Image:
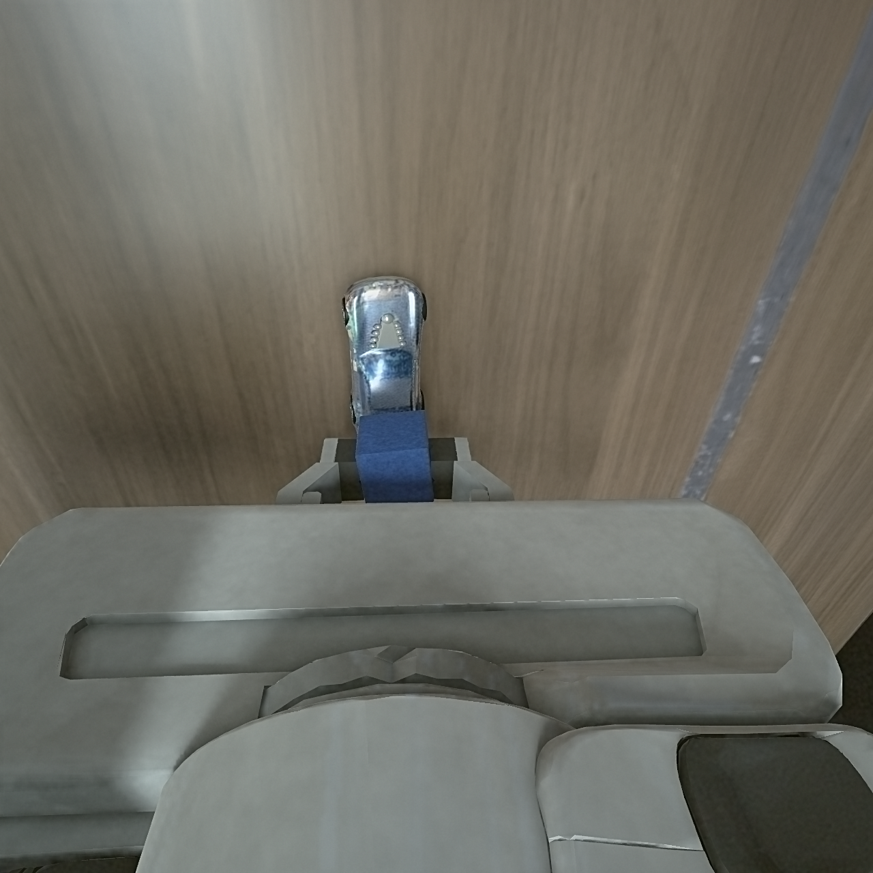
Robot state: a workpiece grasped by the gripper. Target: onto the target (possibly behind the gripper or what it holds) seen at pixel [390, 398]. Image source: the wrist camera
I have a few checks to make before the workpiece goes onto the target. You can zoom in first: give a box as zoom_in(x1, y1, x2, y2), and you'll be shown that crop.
zoom_in(320, 360, 470, 510)
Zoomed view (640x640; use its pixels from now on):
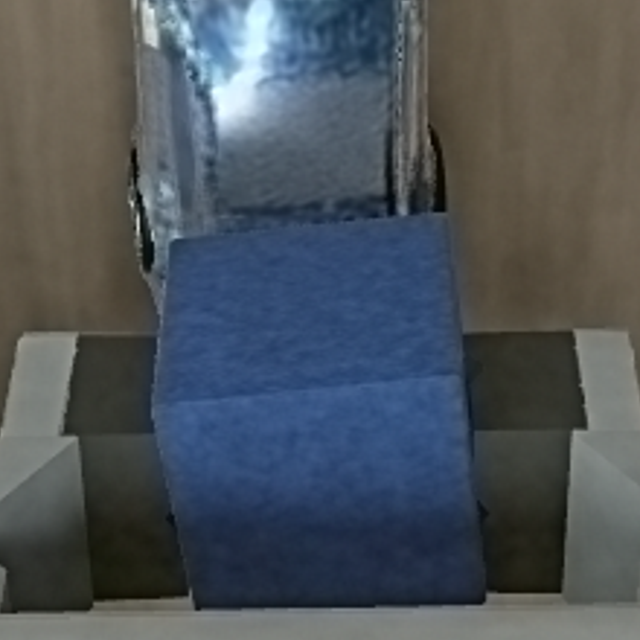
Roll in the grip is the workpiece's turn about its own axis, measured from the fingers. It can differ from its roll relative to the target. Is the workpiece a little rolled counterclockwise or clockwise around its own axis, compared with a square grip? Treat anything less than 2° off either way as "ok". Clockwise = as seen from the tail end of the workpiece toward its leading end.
counterclockwise
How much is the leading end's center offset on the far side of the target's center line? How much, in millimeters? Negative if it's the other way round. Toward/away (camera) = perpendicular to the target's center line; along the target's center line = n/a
1.6
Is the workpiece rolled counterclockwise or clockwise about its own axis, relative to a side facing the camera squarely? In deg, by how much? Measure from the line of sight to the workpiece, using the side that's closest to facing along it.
7° counterclockwise
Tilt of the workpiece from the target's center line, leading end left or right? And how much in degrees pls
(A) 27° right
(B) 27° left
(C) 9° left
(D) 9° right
D
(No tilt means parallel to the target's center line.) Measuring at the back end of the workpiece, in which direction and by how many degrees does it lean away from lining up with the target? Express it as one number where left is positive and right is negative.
+9°
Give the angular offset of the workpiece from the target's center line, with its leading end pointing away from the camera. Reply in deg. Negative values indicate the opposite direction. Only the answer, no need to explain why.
3
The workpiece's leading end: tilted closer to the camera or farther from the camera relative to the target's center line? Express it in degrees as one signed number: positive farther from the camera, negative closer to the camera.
3
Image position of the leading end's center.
[325, 336]
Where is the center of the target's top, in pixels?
[302, 163]
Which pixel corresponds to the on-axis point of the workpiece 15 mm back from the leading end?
[325, 438]
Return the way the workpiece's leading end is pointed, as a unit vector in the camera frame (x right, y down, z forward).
[-0.06, -0.58, 0.81]
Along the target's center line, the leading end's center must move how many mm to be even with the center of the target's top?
25.9 mm
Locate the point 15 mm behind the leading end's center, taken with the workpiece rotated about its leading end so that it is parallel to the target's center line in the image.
[353, 439]
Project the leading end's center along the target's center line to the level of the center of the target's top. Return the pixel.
[284, 182]
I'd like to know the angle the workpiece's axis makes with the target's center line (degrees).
9
